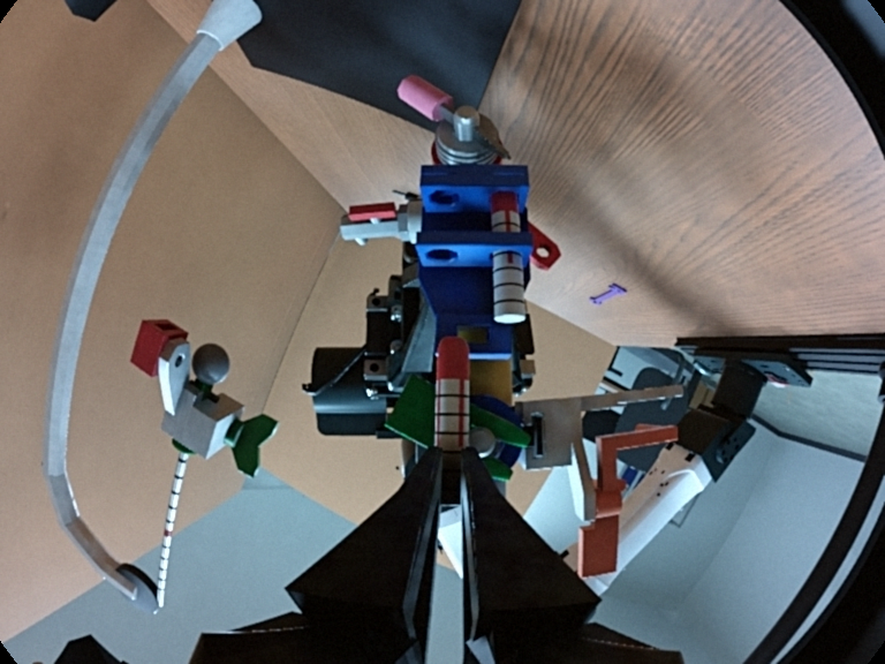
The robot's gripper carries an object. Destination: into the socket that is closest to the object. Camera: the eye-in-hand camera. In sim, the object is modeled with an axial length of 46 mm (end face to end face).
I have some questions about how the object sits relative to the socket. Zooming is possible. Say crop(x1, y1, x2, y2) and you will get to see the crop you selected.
crop(300, 150, 640, 490)
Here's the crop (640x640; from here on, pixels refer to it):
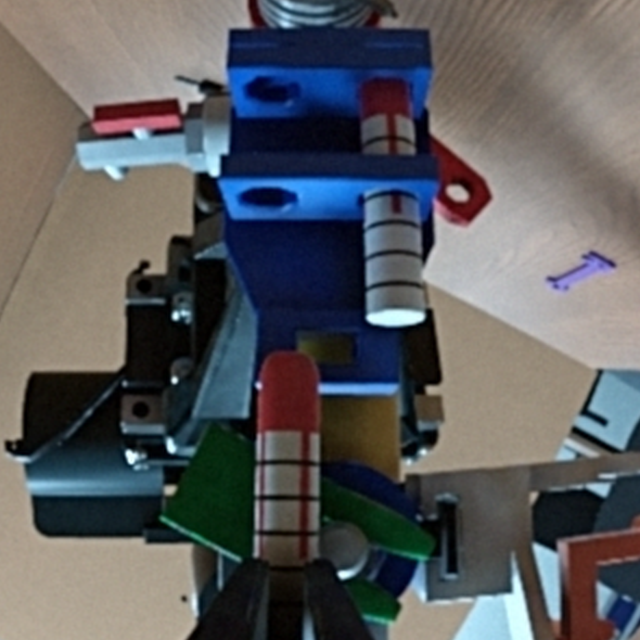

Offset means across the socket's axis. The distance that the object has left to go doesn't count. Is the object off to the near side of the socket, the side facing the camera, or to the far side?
near

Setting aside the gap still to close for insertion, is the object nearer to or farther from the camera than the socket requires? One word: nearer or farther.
nearer

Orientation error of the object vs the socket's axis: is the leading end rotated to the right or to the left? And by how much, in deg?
0 degrees

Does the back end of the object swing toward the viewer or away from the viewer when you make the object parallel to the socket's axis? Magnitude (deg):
Away, 4 degrees

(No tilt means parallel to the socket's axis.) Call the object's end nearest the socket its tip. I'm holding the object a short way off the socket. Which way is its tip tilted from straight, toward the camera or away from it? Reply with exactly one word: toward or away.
away

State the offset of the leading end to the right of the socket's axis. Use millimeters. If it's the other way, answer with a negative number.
3.7

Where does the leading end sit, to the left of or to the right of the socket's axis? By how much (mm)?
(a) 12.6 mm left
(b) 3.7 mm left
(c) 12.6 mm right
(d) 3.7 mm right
d

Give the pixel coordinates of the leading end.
(289, 356)

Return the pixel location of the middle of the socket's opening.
(269, 199)

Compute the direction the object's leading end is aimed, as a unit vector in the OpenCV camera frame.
[0.02, -0.97, 0.26]

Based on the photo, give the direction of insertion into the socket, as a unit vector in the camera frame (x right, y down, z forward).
[0.02, -0.98, 0.18]

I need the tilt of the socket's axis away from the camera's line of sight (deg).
68 degrees

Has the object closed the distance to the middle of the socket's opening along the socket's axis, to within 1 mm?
No

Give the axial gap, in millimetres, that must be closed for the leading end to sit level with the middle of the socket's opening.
27.2 mm

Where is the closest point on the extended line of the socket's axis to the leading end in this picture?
(266, 360)

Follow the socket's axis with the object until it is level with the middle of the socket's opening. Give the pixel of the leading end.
(291, 189)

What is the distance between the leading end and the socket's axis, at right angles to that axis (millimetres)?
5.8 mm
